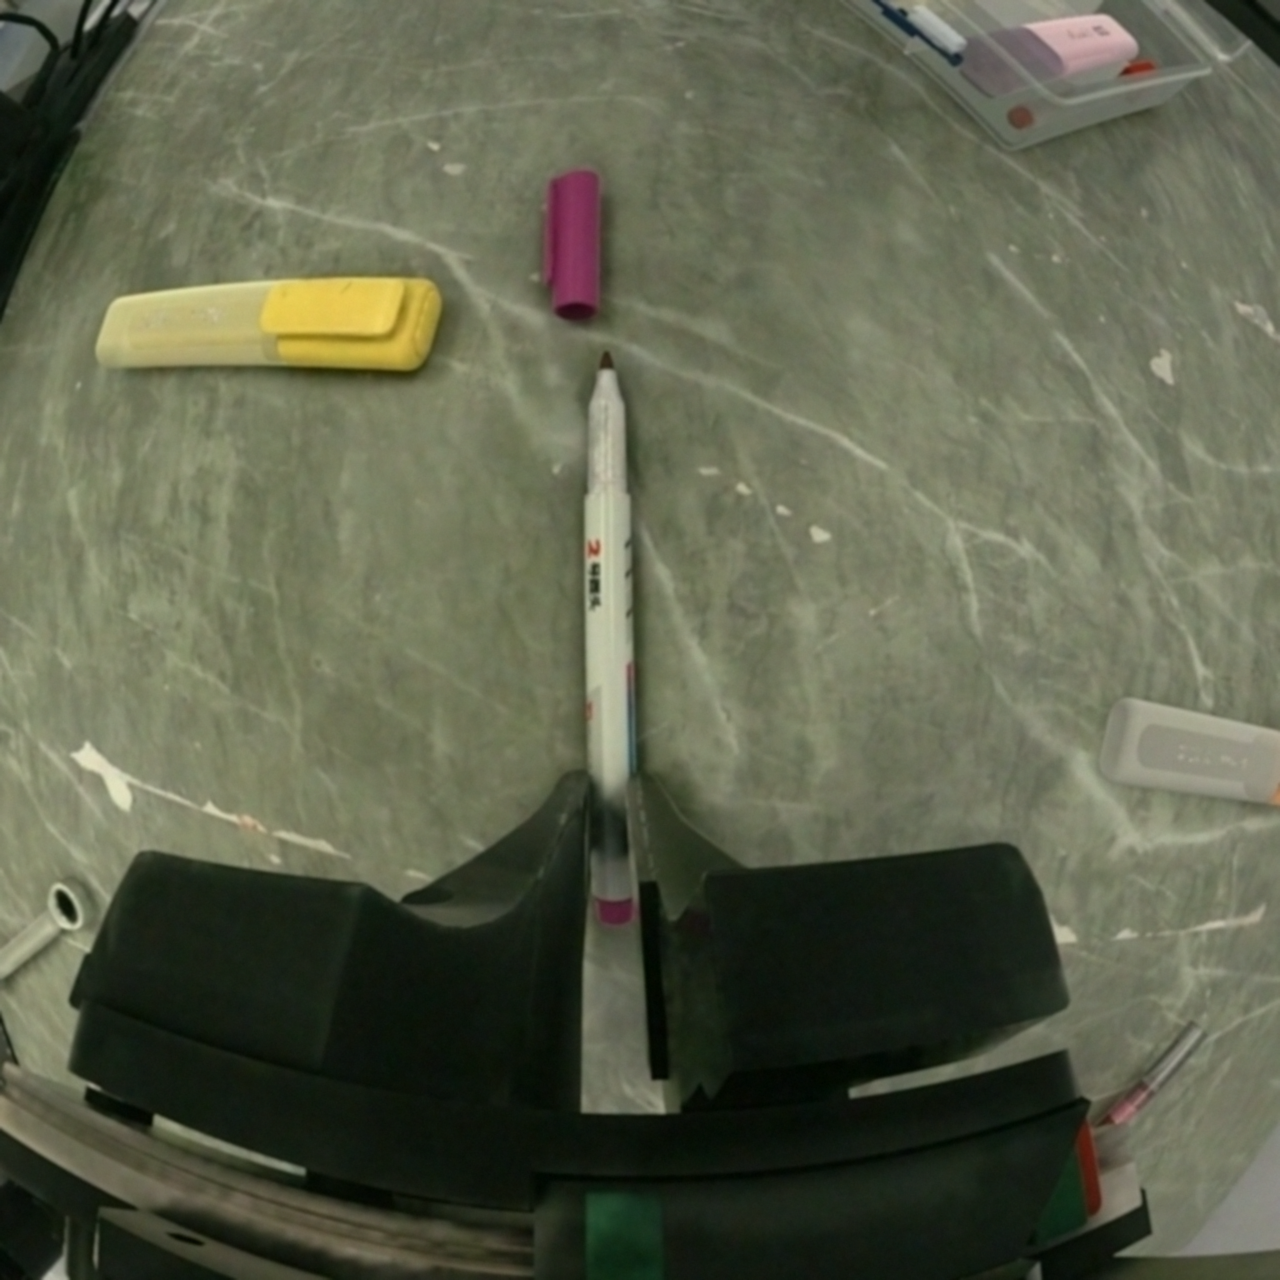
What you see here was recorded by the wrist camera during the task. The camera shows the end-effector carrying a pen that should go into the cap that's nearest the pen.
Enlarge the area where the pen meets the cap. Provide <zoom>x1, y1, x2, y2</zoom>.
<zoom>500, 290, 690, 480</zoom>
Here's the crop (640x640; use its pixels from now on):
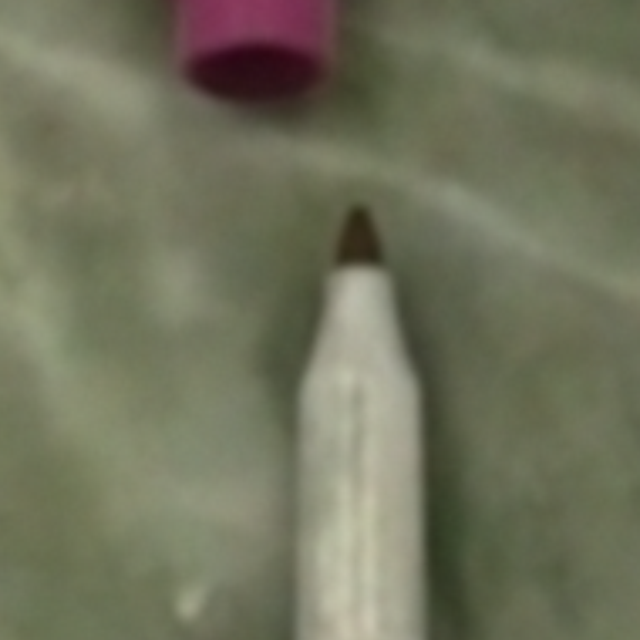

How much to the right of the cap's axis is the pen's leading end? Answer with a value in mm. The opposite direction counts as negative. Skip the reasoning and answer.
+7

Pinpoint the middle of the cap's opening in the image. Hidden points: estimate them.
(255, 73)

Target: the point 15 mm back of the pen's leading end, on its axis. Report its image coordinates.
(359, 405)

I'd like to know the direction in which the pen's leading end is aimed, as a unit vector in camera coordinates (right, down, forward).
[-0.01, -1.00, -0.06]

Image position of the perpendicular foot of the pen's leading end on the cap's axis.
(255, 208)

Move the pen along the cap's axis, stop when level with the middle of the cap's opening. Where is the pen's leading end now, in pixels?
(356, 69)
